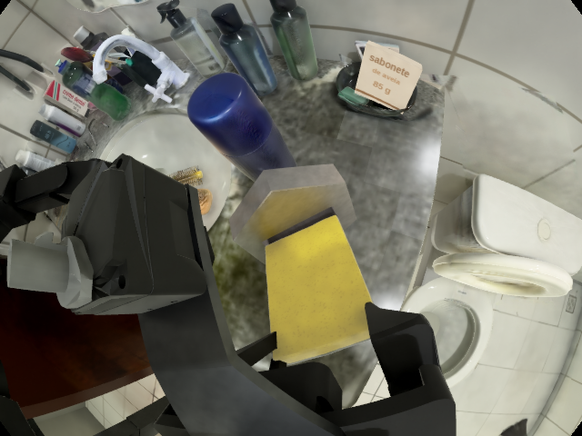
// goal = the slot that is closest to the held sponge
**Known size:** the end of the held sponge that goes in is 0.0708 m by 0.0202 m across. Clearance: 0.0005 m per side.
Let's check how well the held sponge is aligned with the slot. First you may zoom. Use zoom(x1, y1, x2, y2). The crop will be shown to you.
zoom(210, 150, 430, 370)
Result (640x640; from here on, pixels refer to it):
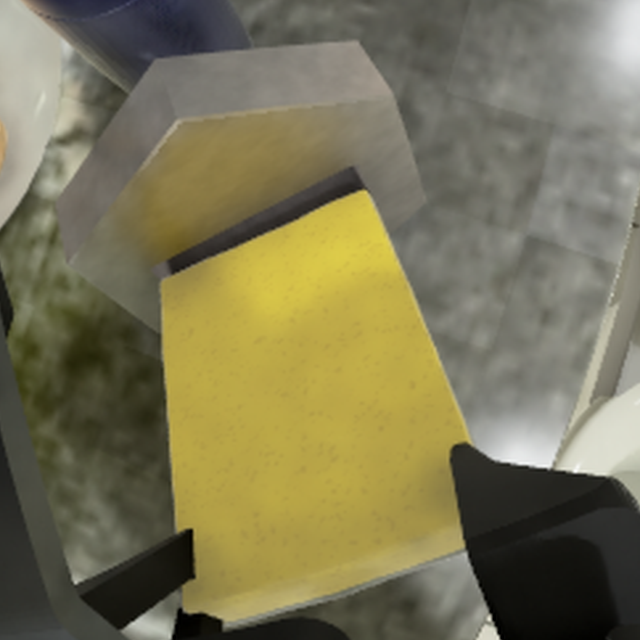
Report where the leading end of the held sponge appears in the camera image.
x=271, y=253
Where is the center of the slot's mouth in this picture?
x=262, y=232
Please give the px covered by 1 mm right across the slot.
3.2
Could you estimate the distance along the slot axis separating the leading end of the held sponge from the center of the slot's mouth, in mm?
7.3 mm
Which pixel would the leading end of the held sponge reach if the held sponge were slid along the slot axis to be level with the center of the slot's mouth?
x=264, y=235
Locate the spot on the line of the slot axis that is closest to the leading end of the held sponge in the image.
x=269, y=250
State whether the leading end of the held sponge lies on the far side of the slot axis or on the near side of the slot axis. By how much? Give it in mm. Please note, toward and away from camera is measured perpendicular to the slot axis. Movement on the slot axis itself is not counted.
Far side, 1.6 mm
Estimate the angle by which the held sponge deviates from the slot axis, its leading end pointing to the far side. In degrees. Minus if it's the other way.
16
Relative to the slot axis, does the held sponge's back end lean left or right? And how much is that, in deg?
Left, 6°
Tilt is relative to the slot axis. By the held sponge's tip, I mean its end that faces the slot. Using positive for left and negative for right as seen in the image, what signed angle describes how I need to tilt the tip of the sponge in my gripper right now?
6°
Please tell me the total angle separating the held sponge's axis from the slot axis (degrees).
17°
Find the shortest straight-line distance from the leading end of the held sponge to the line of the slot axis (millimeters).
1.6 mm
